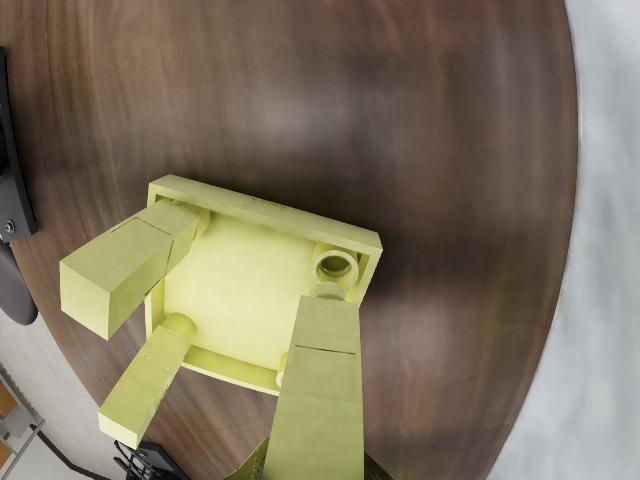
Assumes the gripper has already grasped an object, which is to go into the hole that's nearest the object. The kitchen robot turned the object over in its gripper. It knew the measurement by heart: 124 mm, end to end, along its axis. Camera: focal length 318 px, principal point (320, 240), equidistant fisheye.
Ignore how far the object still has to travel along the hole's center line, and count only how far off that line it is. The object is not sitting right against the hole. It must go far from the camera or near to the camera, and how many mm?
Near to the camera, by 3.1 mm.

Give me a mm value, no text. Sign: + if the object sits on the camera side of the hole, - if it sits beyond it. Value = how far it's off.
-3.1

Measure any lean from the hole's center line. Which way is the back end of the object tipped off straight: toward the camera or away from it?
The back end is tipped away from the camera.

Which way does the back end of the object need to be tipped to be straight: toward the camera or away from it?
The back end needs to be tipped toward the camera.

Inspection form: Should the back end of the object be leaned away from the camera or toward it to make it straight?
The back end should be leaned 2° toward the camera.

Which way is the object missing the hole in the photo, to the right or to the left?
It's missing it to the left.
